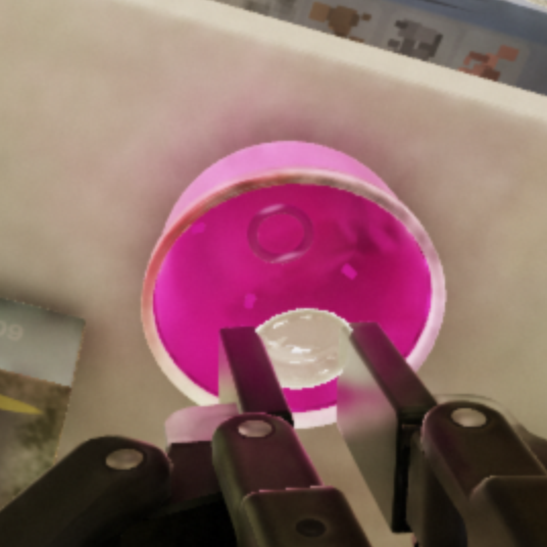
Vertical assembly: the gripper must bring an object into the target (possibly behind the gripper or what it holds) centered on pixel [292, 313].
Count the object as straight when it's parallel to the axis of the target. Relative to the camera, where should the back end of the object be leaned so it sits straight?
Toward the camera

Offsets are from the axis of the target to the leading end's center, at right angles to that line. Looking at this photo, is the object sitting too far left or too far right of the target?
It's sitting too far right.

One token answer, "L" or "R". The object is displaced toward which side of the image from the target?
R
